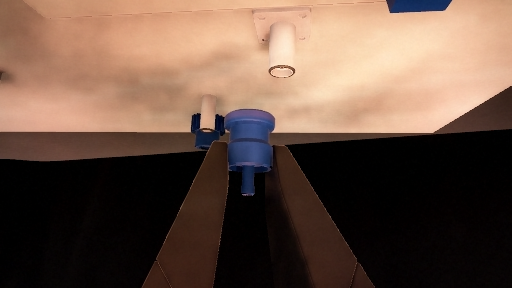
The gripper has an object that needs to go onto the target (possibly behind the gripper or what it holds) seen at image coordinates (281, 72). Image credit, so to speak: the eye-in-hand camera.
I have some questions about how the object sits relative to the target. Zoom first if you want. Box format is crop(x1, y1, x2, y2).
crop(170, 0, 430, 260)
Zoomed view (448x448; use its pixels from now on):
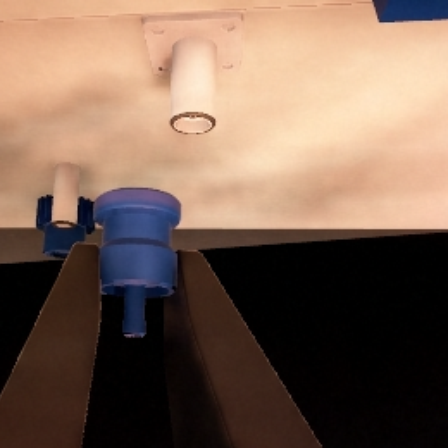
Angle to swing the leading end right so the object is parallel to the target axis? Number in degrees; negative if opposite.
1
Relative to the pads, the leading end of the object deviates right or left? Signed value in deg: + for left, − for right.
0
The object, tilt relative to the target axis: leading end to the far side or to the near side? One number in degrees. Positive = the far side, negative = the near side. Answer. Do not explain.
3
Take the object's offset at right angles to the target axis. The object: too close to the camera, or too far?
Too close
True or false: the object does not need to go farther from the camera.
False
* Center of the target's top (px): x=192, y=125
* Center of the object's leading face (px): x=137, y=202
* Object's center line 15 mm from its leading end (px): x=135, y=292
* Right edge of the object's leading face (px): x=181, y=203
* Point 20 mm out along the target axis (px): x=190, y=232
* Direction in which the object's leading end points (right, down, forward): [0.02, -0.96, 0.27]
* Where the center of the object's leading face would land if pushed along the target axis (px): x=141, y=109
